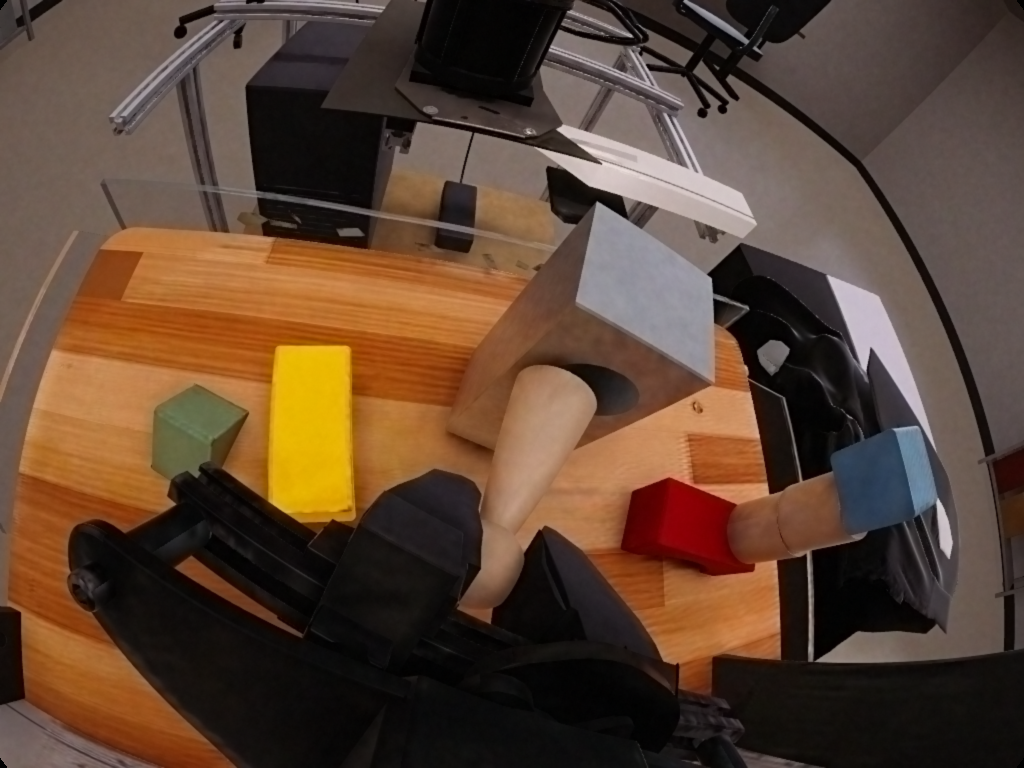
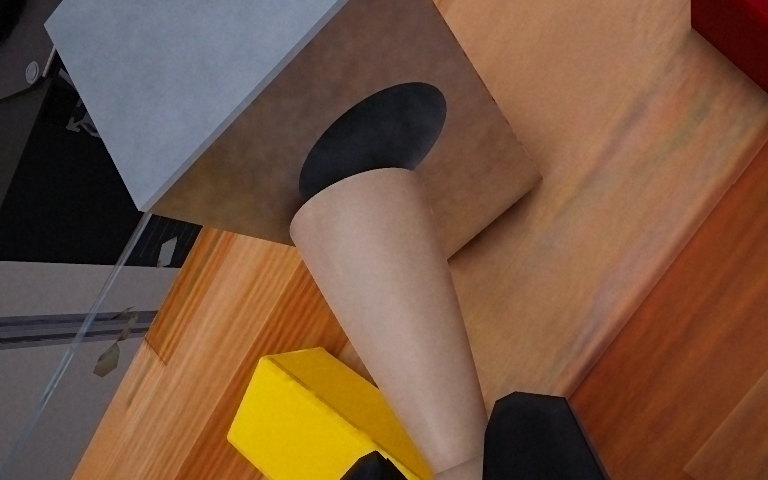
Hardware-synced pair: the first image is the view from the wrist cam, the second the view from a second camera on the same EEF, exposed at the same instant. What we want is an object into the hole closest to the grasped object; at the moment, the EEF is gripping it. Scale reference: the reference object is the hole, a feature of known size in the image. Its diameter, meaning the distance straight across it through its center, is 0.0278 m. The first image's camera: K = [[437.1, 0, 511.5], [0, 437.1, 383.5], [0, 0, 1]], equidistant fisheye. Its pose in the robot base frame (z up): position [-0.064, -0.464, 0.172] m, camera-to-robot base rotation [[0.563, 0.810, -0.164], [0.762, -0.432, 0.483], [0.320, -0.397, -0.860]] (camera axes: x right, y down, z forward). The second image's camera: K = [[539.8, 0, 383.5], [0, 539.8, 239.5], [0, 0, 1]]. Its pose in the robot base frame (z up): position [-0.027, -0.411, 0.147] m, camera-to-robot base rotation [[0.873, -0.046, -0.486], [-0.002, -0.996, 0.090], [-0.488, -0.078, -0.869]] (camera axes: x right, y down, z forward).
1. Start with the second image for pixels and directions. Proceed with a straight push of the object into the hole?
Not yet. Swing the object's rear end 11.1 degrees to the right, pivoting on its leading end. Shift the object 8.0 mm to the right and 5.0 mm toward the viewer. Then guide it straight in.
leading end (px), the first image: [555, 395]
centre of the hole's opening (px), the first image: [590, 392]
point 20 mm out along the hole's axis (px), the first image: [577, 457]
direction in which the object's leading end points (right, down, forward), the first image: [0.38, -0.73, 0.57]
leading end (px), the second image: [357, 211]
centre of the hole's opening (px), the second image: [375, 152]
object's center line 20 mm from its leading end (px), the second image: [404, 319]
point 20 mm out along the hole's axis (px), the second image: [448, 247]
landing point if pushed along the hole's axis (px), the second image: [345, 193]
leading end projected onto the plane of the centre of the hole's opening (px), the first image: [558, 383]
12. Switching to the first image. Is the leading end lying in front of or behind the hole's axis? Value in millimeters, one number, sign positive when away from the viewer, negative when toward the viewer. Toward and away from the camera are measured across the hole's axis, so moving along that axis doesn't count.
-1.1
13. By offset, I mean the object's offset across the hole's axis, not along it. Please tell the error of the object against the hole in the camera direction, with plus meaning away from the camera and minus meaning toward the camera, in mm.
-1.1 mm
